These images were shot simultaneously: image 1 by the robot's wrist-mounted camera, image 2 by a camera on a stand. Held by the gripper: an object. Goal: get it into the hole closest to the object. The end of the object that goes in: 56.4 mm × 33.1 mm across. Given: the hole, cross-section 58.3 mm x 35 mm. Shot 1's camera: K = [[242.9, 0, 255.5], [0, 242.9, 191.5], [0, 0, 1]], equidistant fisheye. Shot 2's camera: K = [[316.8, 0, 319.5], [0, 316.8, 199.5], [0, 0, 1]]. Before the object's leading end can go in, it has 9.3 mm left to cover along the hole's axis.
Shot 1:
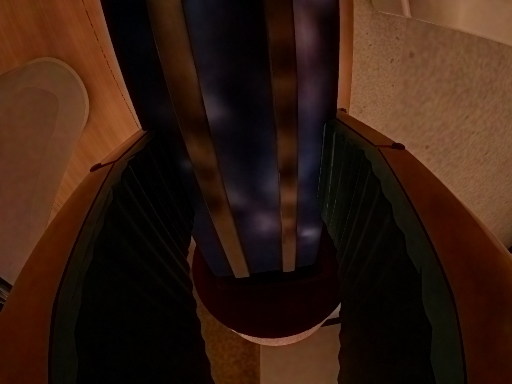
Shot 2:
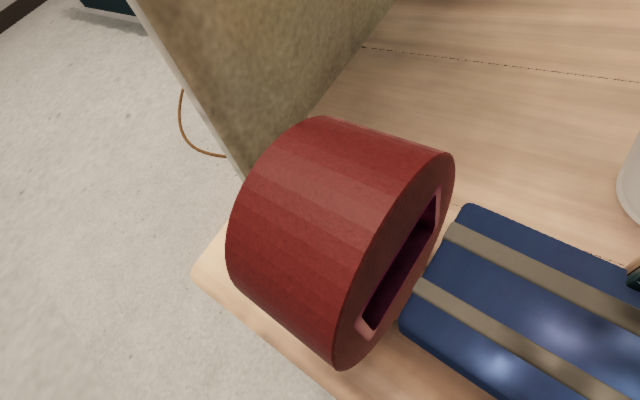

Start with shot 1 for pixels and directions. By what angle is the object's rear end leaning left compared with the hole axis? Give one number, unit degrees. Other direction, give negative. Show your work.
Leading end at (262,250)
50 mm back along its center line: (252,186)
If it were straight, that would be at (251,193)
The difference has a component of 1.7 px right
At about 2.45 px/mm, that's 1.7 / 2.45 = 0.7 mm
Its rear end leans asin(0.7 / 50) = 1° that way, so its leading end points left
=> -1

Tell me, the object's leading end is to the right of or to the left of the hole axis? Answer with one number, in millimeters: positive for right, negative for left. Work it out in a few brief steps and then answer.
Leading end at (262,250), hole at (271,255)
Gap along the axis ≈ 9.3 mm
Pushed straight in, it lands at (264,257)
Its miss has a component of 7.3 px left
Scale that way ≈ 1.66 px/mm
Offset = 7.3 / 1.66 = 4.4 mm
=> -4.4

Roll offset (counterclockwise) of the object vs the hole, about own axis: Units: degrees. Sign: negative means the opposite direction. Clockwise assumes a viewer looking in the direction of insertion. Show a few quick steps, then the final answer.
Across its leading end, its midline runs from (215,255) to (310,243)
Matched to the hole, that would run from (215,254) to (310,244)
So it's rolled about 1° counterclockwise
=> 1

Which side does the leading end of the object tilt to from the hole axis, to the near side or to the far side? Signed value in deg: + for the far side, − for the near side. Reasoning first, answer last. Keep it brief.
If it were straight, the object would be seen about 27° from end-on
It's seen about 32° from end-on
Its rear end leans 32 - 27 = 5° to the far side, so its leading end points to the near side
=> -5
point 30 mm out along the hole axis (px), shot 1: (267,229)
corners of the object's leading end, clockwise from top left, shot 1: (215,233), (304,221), (316,267), (214,280)
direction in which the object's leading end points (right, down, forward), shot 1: [0.11, 0.71, 0.70]
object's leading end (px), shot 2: (429,266)
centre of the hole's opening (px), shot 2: (403,264)
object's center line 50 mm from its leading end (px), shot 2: (565,342)
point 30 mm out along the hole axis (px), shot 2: (475,303)
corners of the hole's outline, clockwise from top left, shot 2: (436,190), (434,228), (373,332), (360,315)
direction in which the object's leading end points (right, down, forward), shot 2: [-0.79, -0.43, 0.44]
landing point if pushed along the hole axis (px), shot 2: (408,255)

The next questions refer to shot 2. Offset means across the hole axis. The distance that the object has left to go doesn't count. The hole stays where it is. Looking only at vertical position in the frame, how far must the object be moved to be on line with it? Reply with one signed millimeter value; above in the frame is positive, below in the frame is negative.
-4.3 mm

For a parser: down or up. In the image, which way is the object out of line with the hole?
up
